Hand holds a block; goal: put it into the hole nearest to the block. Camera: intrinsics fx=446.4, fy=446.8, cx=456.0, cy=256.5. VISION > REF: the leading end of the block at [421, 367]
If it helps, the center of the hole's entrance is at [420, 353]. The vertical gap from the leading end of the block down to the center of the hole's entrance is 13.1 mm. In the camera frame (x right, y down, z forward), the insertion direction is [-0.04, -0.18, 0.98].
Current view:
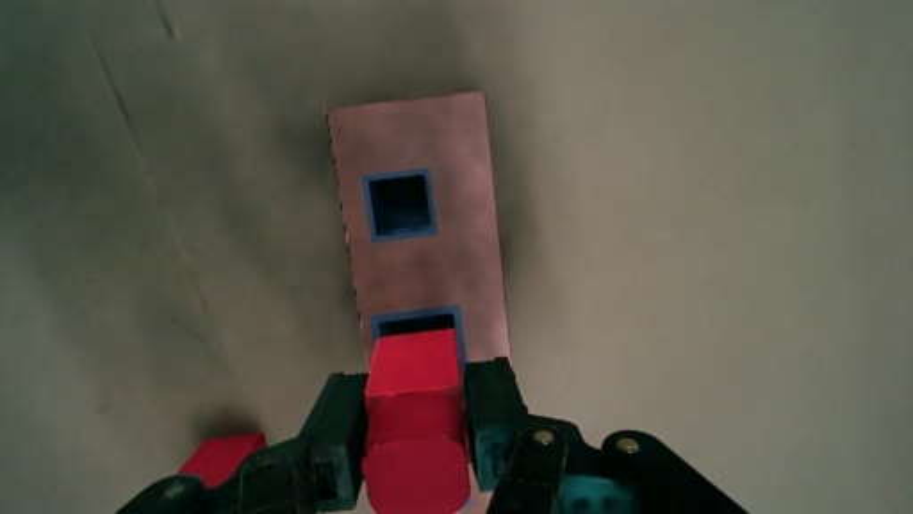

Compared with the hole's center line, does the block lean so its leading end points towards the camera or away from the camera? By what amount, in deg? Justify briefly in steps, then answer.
If it were straight, the block would be seen about 24° from end-on
It's seen about 32° from end-on
Its tail end leans 32 - 24 = 8° away from the camera, so its leading end points towards the camera
So: Towards, 8°
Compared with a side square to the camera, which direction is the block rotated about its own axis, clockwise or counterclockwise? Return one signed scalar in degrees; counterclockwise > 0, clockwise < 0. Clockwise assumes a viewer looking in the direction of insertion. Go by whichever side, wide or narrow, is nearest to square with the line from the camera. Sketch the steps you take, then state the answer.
Across its leading end, its midline runs from [383, 372] to [459, 363]
Square to the camera, that would run from [382, 366] to [459, 368]
So it's rolled about 9° counterclockwise
So: 9
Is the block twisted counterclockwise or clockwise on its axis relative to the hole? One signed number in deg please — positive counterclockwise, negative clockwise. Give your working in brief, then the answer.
Across its leading end, its midline runs from [383, 372] to [459, 363]
Matched to the hole, that would run from [383, 372] to [459, 362]
So it's rolled about 0°
So: 0
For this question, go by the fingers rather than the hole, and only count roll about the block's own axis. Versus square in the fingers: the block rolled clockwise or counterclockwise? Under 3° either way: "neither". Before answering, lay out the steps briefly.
Across its leading end, its midline runs from [383, 372] to [459, 363]
Square in the fingers, that would run from [383, 371] to [459, 363]
So it's rolled about 1° counterclockwise
So: neither
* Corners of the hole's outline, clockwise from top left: [378, 322], [453, 313], [461, 384], [389, 393]
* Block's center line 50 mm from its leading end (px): [418, 458]
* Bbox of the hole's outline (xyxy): [378, 313, 461, 393]
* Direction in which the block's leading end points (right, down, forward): [-0.05, -0.31, 0.95]
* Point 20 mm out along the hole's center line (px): [418, 374]
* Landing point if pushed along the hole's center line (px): [422, 354]
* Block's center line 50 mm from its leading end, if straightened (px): [415, 439]
